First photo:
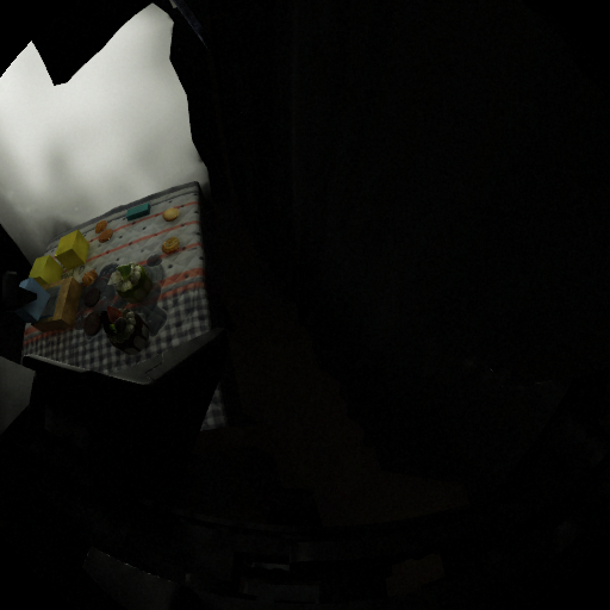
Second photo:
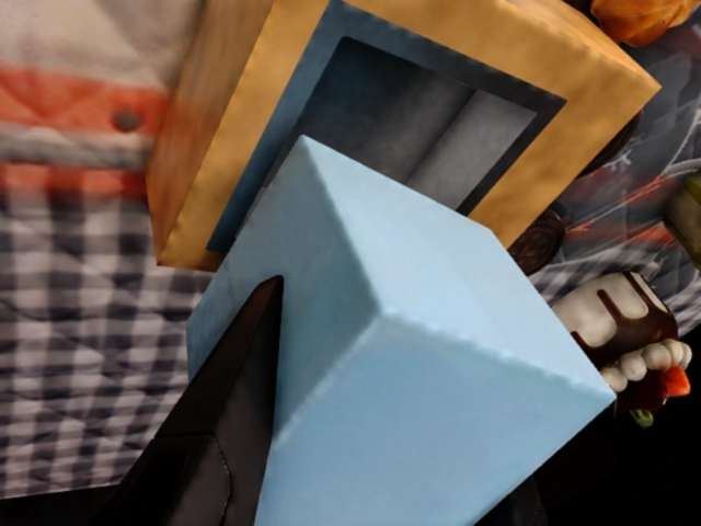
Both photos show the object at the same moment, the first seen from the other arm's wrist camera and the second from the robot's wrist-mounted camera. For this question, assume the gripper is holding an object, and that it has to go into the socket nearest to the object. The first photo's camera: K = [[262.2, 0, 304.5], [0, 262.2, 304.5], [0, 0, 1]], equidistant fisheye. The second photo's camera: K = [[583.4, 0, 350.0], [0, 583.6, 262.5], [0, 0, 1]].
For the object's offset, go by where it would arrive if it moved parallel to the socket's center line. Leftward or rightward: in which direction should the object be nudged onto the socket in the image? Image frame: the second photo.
Rightward
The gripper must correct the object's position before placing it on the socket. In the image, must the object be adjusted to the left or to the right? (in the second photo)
To the right
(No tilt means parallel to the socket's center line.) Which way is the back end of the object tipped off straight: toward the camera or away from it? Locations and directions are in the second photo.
The back end is tipped toward the camera.
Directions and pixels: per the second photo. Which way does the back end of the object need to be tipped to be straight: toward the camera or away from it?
The back end needs to be tipped away from the camera.
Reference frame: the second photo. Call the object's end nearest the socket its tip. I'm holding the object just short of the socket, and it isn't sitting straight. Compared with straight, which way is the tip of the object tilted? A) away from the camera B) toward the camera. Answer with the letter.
A
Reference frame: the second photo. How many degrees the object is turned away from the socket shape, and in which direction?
7° clockwise
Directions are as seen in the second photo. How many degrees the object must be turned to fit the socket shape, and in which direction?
7° counterclockwise
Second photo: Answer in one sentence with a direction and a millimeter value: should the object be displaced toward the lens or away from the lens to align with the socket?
It should be displaced 12.1 mm toward the lens.
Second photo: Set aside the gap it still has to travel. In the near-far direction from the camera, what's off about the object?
It's too far from the camera.
